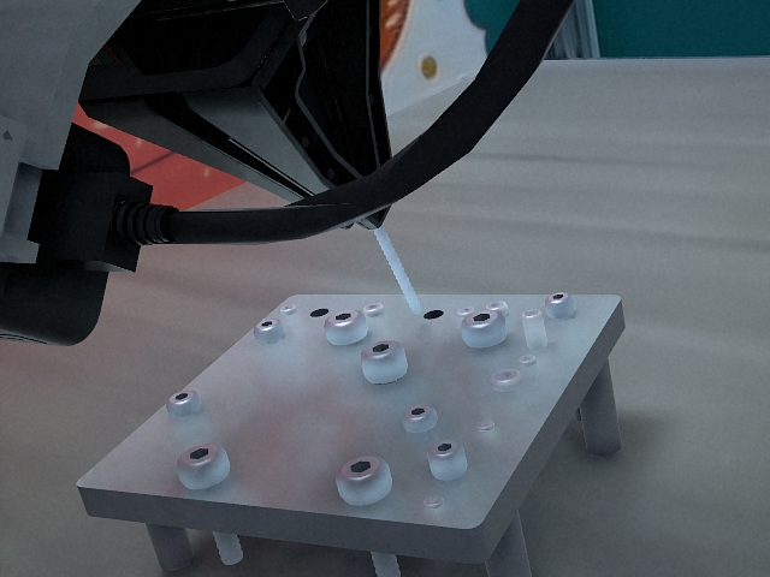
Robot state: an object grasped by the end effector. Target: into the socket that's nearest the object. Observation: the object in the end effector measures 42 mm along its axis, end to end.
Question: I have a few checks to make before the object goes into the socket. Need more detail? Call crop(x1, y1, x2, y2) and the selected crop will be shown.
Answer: crop(290, 210, 490, 410)
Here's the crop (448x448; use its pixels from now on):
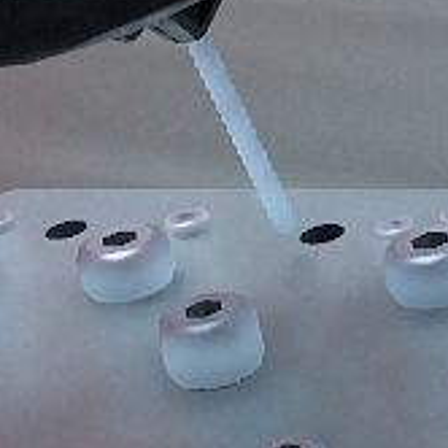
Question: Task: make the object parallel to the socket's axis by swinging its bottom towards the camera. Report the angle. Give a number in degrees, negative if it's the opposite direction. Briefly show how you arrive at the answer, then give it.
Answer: If it were straight, the object would be seen about 67° from end-on
It's seen about 53° from end-on
Its upper end leans 67 - 53 = 14° towards the camera, so its bottom points away from the camera
Answer: +14
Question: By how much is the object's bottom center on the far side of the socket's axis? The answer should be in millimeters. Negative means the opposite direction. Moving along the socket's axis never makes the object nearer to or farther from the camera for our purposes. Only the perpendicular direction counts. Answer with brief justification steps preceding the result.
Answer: Bottom at (287, 226), socket at (322, 234)
Gap along the axis ≈ 5.0 mm
Pushed straight in, it lands at (295, 260)
Its miss has a component of 19.7 px towards the camera
Scale that way ≈ 3.09 px/mm
Offset = 19.7 / 3.09 = 6.4 mm
Answer: -6.4
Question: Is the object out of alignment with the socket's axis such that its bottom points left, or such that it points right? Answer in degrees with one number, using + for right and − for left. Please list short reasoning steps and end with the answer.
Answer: Bottom at (287, 226)
30 mm back along its center line: (203, 50)
If it were straight, that would be at (238, 11)
The difference has a component of 42.7 px left
At about 8.07 px/mm, that's 42.7 / 8.07 = 5.3 mm
Its upper end leans asin(5.3 / 30) = 10° that way, so its bottom points right
Answer: +10
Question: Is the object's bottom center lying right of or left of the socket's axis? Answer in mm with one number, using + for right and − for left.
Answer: -4.2
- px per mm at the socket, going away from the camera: 3.0
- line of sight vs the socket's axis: 66°
